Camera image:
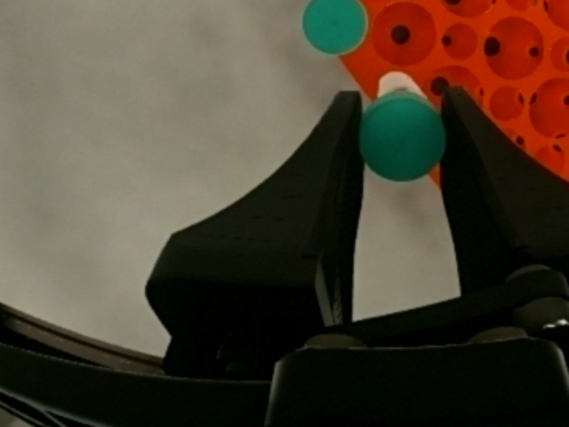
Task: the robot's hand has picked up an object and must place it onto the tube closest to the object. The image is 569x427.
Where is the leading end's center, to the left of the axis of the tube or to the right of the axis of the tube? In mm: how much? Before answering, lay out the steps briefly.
Leading end at (401, 132), tube at (403, 111)
Gap along the axis ≈ 30.6 mm
Pushed straight on, it lands at (398, 112)
Its miss has a component of 5.3 px to the left
Scale that way ≈ 3.17 px/mm
Offset = 5.3 / 3.17 = 1.7 mm
=> left, 1.7 mm

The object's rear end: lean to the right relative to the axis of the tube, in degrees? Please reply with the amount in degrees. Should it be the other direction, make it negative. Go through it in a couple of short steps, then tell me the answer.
Leading end at (401, 132)
10 mm back along its center line: (402, 141)
If it were straight, that would be at (402, 140)
The difference has a component of 0.2 px to the left
At about 4.37 px/mm, that's 0.2 / 4.37 = 0.0 mm
Its rear end leans asin(0.0 / 10) = 0° that way
=> 0

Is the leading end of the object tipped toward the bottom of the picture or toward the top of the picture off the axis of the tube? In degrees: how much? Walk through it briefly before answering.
Leading end at (401, 132)
10 mm back along its center line: (402, 141)
If it were straight, that would be at (402, 140)
The difference has a component of 0.2 px toward the bottom of the picture
At about 4.18 px/mm, that's 0.2 / 4.18 = 0.0 mm
Its rear end leans asin(0.0 / 10) = 0° that way
=> 0°
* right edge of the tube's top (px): (430, 111)
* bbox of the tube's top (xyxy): [377, 84, 430, 137]
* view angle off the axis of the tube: 9°
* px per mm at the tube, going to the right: 3.2
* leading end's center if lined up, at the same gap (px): (408, 130)
